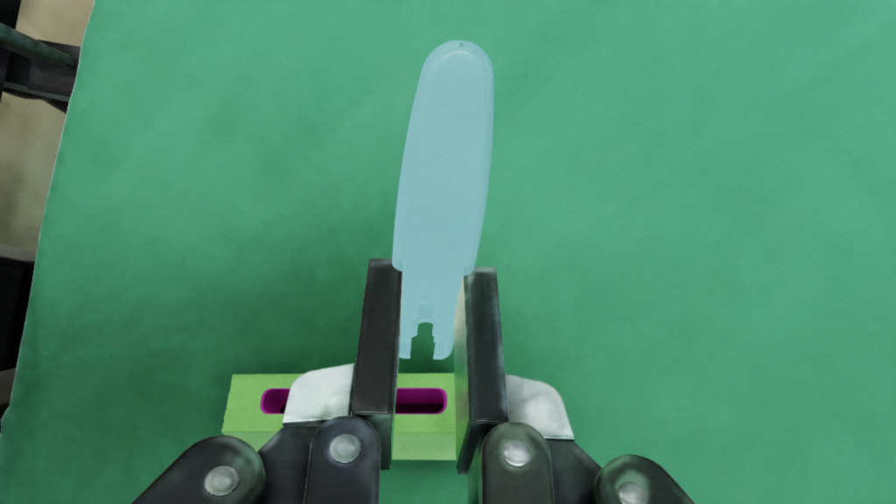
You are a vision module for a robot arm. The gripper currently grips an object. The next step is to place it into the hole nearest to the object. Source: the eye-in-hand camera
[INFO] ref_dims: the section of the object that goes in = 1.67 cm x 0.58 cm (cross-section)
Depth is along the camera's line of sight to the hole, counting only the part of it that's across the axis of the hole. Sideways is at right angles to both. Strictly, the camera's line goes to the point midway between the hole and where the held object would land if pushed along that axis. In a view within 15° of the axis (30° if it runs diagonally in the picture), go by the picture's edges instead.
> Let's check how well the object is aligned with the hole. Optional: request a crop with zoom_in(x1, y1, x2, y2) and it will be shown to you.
zoom_in(240, 180, 500, 440)
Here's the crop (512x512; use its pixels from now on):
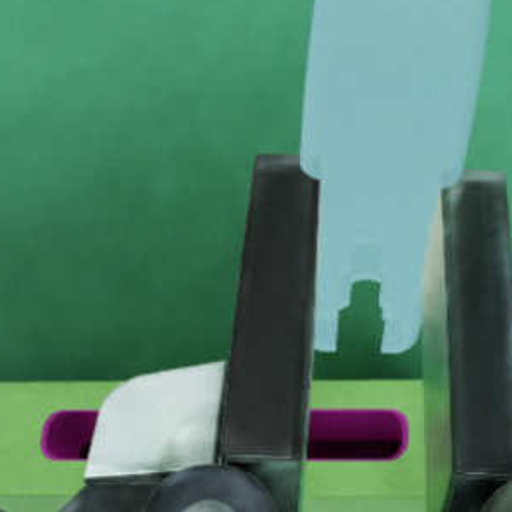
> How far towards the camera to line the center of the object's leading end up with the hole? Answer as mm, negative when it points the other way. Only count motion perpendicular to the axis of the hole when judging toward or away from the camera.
5.8
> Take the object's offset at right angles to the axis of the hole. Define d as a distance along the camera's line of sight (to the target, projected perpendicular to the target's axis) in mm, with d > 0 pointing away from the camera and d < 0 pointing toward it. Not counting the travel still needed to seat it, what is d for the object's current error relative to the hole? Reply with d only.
5.8
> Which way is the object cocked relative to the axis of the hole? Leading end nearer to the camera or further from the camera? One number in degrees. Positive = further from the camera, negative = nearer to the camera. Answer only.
5.8
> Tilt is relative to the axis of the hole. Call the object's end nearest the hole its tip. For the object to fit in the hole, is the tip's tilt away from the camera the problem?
Yes
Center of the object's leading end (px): (359, 332)
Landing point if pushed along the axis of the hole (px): (376, 379)
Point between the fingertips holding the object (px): (375, 217)
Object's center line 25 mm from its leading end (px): (368, 264)
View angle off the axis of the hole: 19.1 deg
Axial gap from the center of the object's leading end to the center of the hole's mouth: 19.5 mm
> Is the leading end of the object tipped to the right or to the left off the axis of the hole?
Left
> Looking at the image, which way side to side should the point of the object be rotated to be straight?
Right
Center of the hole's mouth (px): (342, 434)
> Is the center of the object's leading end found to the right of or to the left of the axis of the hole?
Right
